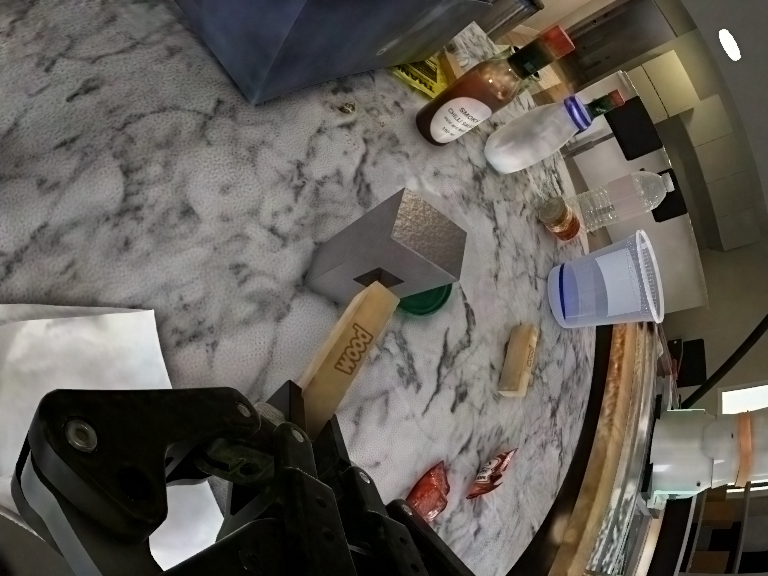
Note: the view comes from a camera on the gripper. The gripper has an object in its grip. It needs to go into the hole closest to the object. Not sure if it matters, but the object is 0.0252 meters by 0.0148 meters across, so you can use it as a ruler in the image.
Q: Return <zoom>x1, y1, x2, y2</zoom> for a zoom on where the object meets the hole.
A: <zoom>260, 200, 540, 480</zoom>
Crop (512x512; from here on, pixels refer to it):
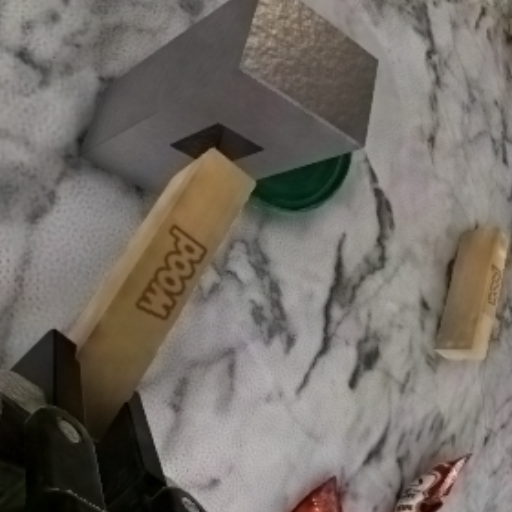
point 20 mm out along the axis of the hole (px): [197, 208]
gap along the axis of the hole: 16 mm
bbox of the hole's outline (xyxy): [168, 122, 265, 168]
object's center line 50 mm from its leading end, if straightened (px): [161, 361]
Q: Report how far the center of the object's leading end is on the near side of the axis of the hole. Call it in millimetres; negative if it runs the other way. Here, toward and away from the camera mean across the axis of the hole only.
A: 15
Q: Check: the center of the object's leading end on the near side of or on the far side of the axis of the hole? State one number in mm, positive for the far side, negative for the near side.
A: -15
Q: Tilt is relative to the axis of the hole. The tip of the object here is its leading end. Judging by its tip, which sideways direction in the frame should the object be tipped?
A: Left
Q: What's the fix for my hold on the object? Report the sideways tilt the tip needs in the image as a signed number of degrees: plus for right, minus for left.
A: -14°
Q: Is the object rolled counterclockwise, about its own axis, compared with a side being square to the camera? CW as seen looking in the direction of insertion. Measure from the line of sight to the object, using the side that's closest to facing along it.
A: no
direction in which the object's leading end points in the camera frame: [0.45, -0.72, 0.53]
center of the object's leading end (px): [213, 178]
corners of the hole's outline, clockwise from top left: [168, 145], [218, 122], [265, 149], [212, 168]
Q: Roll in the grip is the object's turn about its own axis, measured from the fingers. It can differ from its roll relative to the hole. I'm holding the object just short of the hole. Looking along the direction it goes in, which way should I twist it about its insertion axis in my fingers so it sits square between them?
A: Clockwise
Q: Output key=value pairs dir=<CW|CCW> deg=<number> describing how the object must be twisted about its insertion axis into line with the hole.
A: dir=CW deg=9
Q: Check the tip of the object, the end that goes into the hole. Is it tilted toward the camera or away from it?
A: Away from it
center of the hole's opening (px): [215, 147]
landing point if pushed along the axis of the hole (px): [228, 127]
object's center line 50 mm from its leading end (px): [114, 335]
